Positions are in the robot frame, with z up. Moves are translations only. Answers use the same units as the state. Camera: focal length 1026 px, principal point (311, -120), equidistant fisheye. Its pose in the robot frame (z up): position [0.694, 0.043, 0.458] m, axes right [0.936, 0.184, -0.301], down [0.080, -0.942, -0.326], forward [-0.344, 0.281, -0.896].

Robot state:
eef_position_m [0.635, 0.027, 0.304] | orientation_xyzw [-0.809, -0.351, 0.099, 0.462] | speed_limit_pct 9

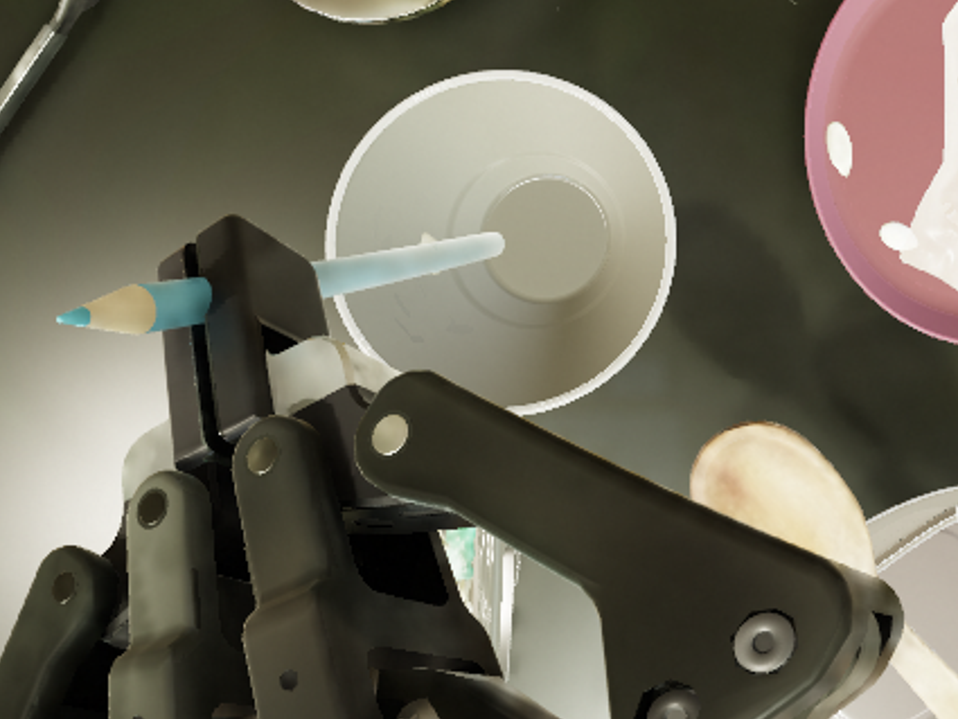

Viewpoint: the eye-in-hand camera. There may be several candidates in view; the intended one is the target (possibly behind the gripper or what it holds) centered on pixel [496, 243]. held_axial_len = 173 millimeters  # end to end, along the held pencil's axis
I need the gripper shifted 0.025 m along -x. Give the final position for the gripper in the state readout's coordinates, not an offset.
[0.610, 0.027, 0.304]
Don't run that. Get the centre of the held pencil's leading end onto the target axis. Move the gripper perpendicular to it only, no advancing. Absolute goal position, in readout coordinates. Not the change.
[0.635, 0.027, 0.304]
